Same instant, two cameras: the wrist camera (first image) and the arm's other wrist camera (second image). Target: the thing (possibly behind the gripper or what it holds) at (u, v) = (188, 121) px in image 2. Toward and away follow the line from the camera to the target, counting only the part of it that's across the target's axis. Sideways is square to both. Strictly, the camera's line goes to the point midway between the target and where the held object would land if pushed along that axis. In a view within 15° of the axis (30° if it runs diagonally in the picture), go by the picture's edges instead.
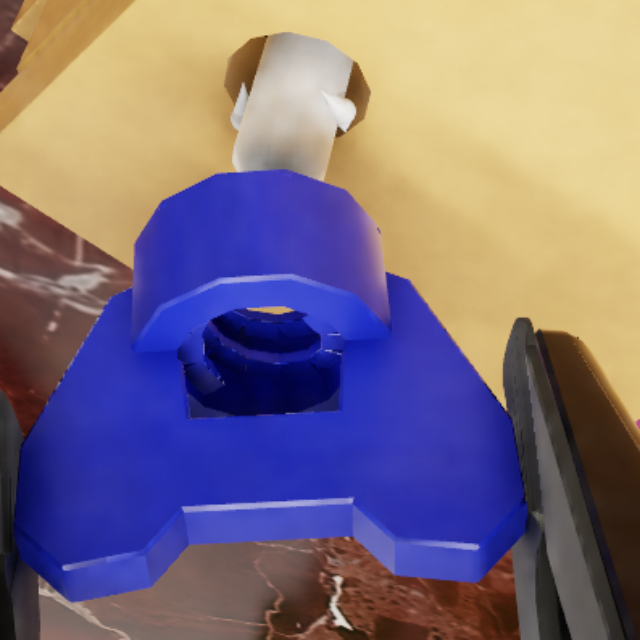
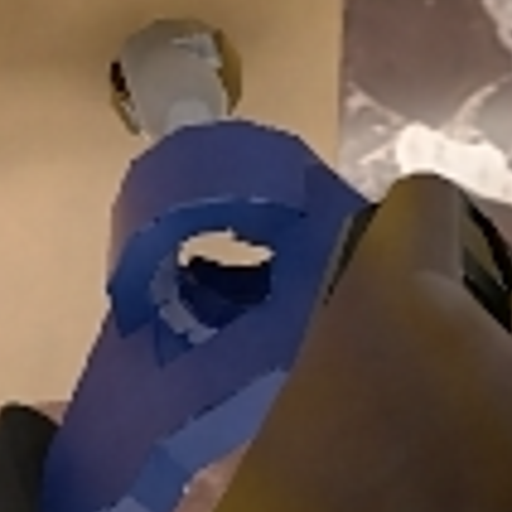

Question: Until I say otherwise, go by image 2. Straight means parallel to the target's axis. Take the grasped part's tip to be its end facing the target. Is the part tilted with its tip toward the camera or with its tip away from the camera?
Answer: It's tilted 7° with its tip toward the camera.

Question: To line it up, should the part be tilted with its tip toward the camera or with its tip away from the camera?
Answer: Tilt it 7° with its tip away from the camera.

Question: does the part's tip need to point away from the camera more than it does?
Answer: yes

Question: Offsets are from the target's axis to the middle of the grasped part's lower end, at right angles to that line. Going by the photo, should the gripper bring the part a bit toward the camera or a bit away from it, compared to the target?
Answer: A bit toward the camera, 4.7 mm.

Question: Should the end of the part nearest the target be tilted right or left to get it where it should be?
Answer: left
